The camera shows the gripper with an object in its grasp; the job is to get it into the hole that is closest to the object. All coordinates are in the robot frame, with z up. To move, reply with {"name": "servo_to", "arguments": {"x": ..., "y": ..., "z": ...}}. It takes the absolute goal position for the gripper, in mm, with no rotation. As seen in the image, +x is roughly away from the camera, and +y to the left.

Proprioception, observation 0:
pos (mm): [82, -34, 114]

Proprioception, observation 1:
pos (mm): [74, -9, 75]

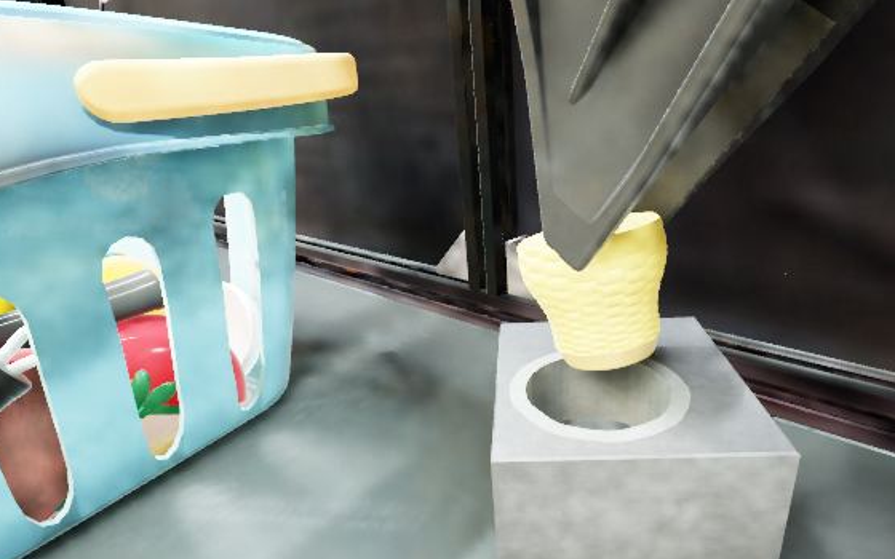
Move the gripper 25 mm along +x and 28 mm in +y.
{"name": "servo_to", "arguments": {"x": 99, "y": 19, "z": 75}}

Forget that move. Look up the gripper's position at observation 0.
[82, -34, 114]

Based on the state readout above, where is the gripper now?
[74, -9, 75]
